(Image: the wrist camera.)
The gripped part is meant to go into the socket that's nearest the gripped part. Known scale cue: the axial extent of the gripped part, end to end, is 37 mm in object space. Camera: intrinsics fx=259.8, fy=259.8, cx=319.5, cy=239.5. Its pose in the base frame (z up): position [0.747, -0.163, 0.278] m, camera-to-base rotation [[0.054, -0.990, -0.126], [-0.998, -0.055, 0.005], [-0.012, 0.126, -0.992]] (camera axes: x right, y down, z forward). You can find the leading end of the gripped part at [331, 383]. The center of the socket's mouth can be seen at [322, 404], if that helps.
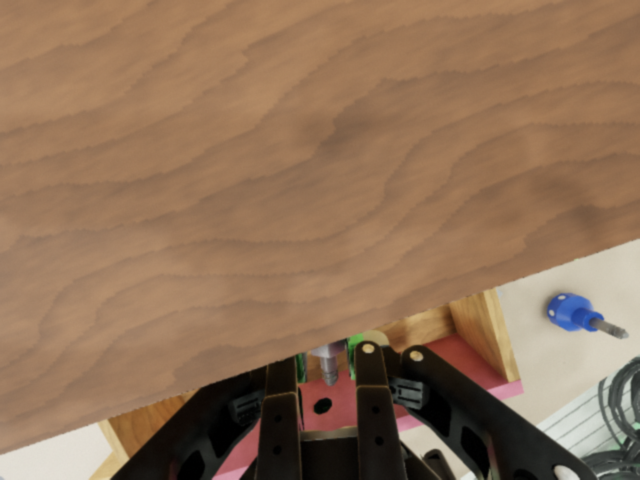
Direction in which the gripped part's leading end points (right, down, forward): [0.11, 0.98, 0.16]
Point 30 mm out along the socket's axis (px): [304, 361]
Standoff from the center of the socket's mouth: 9 mm
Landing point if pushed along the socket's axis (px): [336, 396]
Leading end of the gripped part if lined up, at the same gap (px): [317, 391]
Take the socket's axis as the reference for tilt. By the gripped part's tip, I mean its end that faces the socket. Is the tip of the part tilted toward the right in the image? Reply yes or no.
no
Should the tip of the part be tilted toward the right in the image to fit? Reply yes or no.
yes
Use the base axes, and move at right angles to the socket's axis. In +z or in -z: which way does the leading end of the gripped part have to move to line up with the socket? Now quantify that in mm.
3 mm +z
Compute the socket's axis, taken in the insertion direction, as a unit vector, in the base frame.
[-0.92, -0.39, -0.03]
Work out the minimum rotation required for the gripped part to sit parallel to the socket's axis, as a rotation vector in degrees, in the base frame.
[0, 0, 14]
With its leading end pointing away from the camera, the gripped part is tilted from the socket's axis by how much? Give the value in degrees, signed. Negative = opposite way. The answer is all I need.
+4
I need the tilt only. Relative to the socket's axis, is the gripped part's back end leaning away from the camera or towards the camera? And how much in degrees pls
4 degrees towards
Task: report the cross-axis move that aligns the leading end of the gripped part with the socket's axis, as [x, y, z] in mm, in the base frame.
[-3.6, 8.2, 3.2]
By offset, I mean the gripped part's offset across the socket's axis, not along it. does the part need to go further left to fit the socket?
yes
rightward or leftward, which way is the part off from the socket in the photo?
rightward
